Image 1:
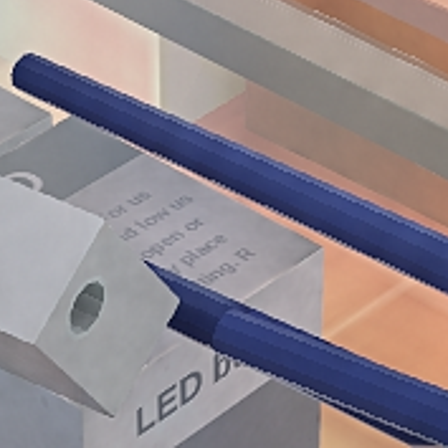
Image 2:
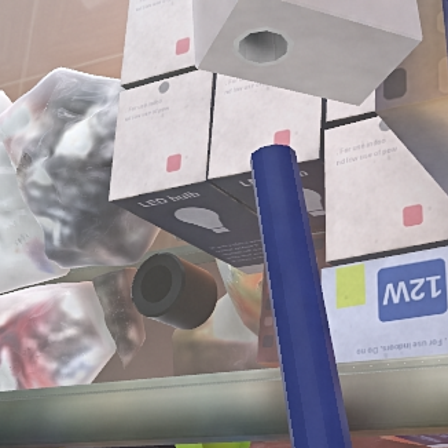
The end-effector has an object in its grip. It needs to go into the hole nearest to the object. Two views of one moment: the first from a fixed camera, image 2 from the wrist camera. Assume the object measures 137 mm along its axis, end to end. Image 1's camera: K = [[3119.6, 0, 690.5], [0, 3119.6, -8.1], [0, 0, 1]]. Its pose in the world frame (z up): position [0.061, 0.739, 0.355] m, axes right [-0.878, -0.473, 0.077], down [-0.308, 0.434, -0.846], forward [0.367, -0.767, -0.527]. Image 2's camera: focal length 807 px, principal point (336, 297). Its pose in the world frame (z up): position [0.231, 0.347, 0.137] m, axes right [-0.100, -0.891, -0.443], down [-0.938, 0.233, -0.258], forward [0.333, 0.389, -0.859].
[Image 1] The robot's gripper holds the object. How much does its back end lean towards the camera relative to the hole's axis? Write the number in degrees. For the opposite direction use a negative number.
-4

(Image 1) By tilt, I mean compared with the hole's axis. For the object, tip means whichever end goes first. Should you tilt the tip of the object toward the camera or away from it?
away

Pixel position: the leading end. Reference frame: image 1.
(224, 331)

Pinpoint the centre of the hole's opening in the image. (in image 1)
(86, 307)

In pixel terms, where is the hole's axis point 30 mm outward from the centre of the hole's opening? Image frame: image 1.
(233, 370)

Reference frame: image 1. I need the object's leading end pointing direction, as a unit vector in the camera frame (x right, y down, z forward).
[-0.90, -0.31, 0.30]

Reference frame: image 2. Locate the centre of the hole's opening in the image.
(263, 47)

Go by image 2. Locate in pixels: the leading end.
(272, 156)

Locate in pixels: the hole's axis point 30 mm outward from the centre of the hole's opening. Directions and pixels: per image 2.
(275, 191)

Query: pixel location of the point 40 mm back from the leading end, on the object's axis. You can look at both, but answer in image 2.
(311, 383)

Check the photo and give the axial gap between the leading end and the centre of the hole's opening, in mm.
26.3 mm

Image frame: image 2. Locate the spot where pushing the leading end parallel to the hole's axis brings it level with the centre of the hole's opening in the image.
(262, 28)

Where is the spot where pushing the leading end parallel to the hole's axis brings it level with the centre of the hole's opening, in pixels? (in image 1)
(96, 277)
